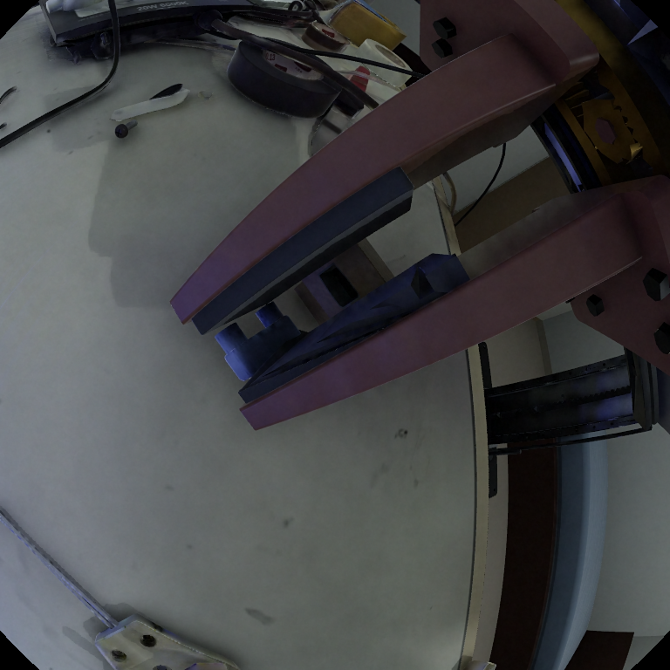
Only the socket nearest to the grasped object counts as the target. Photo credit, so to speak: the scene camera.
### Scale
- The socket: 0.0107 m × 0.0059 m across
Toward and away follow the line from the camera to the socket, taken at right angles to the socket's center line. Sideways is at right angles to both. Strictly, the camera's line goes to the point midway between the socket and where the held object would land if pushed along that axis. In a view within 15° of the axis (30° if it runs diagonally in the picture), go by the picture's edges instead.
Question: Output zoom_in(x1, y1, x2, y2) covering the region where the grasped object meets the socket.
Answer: zoom_in(180, 210, 360, 390)
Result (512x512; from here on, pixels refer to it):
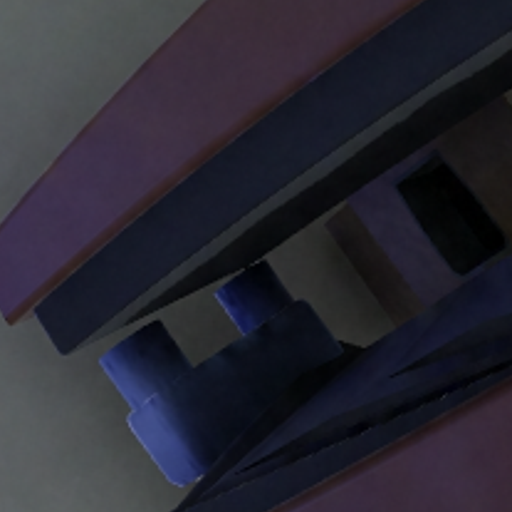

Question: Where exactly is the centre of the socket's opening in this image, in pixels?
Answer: (450, 216)

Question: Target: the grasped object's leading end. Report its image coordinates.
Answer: (297, 315)

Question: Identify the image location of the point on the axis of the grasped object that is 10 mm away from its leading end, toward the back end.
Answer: (222, 367)

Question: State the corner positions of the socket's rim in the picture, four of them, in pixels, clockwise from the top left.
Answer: (392, 188), (439, 150), (509, 245), (460, 280)

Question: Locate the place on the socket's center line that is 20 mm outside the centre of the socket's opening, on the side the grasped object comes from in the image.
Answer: (367, 265)

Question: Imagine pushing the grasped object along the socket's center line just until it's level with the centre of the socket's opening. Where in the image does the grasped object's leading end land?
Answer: (382, 261)

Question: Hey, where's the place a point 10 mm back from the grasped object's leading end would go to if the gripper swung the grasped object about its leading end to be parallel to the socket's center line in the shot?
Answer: (231, 357)

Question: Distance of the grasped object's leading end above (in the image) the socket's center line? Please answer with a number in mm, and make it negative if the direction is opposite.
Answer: -0.3

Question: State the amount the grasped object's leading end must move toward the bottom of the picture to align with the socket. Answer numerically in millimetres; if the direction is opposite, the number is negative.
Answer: -0.3

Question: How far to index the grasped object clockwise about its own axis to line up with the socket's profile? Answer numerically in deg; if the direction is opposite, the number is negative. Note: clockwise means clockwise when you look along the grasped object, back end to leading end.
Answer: -2

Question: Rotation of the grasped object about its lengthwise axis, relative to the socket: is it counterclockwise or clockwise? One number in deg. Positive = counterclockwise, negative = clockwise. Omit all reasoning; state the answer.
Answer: -2

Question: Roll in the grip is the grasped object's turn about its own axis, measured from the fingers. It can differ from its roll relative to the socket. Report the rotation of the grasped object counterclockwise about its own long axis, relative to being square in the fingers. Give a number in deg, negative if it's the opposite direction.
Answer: 3

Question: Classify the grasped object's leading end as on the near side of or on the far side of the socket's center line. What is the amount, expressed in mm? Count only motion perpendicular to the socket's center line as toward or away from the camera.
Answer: 8.2 mm to the far side

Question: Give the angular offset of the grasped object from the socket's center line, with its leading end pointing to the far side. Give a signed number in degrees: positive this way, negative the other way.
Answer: -7

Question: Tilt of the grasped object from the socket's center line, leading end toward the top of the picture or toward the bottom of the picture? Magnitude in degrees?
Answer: 1° up
